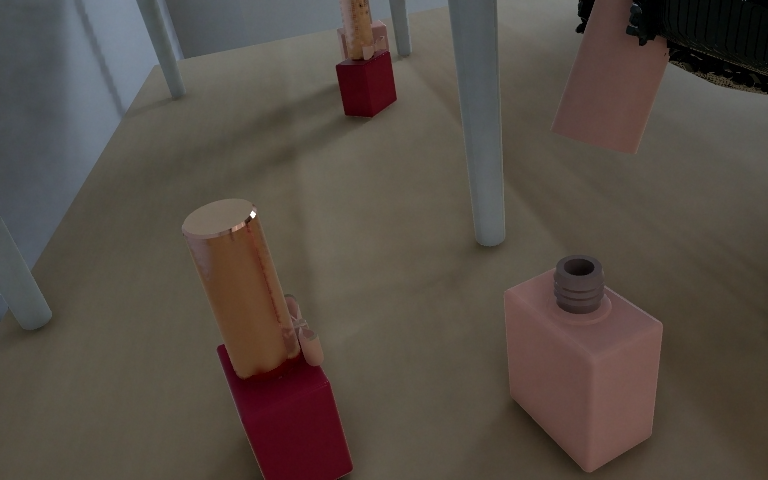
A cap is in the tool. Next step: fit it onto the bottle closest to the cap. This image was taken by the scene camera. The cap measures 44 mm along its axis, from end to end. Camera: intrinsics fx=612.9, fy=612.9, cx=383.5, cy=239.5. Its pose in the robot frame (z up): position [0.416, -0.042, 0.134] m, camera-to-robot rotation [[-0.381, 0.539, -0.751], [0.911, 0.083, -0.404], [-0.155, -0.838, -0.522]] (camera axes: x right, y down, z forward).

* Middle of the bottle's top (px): (578, 267)
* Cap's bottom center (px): (592, 141)
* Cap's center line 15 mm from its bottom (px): (618, 66)
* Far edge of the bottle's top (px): (579, 254)
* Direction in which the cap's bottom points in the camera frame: [-0.23, 0.92, 0.30]
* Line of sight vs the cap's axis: 86°
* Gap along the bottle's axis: 30 mm
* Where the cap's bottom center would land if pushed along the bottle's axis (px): (589, 265)

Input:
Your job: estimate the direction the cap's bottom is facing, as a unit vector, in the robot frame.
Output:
[0.36, -0.26, -0.90]

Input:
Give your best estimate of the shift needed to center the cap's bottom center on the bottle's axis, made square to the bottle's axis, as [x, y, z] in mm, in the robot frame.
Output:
[1.1, -2.1, 0.0]

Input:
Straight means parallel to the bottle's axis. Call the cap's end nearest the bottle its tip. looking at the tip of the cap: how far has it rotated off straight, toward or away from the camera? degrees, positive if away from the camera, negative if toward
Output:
-20°

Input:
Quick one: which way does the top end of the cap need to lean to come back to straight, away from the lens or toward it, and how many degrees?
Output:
Toward the lens, 20°

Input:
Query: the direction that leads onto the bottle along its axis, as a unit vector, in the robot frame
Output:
[0.00, 0.00, -1.00]

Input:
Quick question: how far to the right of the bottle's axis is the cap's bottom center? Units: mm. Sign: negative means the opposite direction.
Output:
2

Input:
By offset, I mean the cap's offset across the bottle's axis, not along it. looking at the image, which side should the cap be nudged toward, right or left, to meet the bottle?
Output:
left
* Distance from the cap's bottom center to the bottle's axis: 2 mm
